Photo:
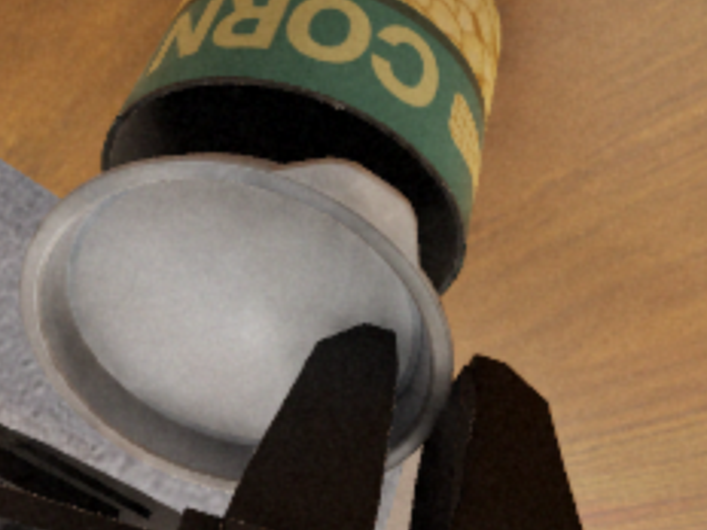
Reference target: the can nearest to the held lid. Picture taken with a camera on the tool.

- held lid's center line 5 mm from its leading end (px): (234, 333)
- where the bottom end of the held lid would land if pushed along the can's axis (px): (276, 217)
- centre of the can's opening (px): (277, 218)
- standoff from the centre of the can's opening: 19.6 mm
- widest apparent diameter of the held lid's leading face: 377 px
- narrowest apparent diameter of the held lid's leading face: 276 px
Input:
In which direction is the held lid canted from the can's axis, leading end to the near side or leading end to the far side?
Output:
far side
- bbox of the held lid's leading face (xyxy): [65, 151, 431, 442]
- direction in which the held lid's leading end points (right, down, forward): [0.19, -0.50, 0.84]
